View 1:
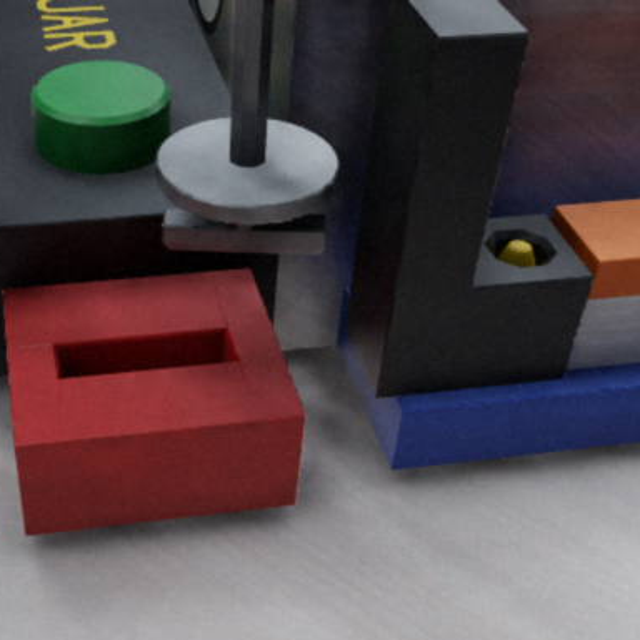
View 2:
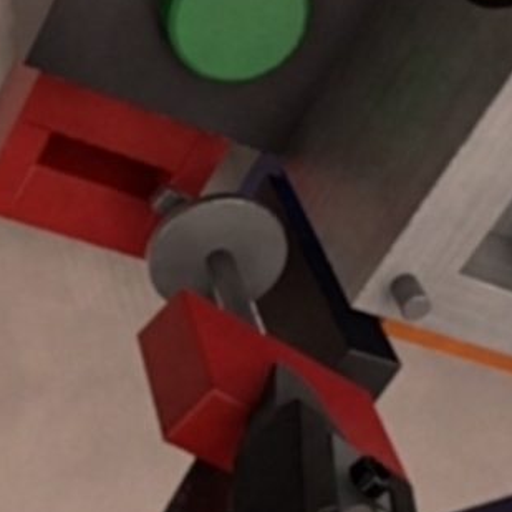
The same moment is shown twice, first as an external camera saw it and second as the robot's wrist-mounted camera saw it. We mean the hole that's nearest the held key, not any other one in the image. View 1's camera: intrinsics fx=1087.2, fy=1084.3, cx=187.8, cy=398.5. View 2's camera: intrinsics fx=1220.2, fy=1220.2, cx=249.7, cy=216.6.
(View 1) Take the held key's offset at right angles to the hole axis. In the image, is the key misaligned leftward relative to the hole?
No
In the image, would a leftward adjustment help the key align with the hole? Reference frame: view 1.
Yes
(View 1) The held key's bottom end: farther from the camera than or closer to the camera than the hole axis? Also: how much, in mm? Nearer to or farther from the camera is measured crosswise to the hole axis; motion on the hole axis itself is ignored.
7.6 mm farther
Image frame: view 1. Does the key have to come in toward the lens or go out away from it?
in
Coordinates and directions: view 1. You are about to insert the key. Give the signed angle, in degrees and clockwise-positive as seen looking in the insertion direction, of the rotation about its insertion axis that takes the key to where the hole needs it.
-13°
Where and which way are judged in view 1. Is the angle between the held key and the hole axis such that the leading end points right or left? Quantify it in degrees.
1° right
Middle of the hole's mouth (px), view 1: [145, 352]
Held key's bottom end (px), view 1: [243, 247]
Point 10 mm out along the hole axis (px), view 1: [144, 299]
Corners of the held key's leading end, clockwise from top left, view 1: [166, 237], [321, 242], [322, 259], [164, 253]
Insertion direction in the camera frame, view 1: [-0.01, 0.75, 0.66]
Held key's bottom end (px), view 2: [202, 213]
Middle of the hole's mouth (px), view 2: [107, 169]
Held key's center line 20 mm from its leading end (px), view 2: [224, 276]
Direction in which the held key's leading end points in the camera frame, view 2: [-0.24, -0.56, 0.79]
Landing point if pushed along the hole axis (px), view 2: [187, 173]
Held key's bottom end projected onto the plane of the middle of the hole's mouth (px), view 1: [238, 324]
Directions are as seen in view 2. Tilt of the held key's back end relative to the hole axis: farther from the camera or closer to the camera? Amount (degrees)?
0°
